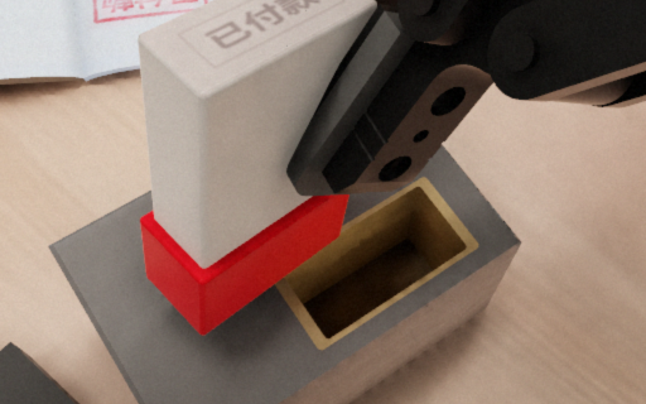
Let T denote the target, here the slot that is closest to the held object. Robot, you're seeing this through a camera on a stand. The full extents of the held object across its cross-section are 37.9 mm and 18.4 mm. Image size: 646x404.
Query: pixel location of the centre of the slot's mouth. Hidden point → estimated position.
[375, 258]
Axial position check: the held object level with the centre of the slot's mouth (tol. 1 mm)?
no
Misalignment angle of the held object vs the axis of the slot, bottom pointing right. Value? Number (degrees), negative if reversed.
-8
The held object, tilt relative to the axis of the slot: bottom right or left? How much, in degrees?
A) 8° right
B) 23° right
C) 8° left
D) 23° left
C
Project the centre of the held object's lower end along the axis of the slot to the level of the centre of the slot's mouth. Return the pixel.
[251, 272]
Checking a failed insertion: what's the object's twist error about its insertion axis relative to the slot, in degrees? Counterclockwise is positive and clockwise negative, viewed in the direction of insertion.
9°
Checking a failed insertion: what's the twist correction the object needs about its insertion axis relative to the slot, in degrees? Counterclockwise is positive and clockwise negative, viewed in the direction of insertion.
-9°
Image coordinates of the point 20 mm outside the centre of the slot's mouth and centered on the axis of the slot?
[379, 223]
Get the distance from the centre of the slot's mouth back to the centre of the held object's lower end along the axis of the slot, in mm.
10
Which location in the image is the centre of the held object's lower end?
[247, 255]
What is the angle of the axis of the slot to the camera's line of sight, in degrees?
21
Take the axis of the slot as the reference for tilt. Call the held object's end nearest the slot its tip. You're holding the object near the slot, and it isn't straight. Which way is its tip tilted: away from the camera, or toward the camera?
toward
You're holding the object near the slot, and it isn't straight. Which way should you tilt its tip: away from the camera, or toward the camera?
away
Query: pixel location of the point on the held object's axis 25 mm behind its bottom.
[252, 184]
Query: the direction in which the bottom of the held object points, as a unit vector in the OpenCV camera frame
[-0.19, 0.58, 0.79]
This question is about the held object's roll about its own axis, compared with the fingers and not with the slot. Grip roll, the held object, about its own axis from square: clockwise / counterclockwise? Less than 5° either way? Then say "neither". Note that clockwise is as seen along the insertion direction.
counterclockwise
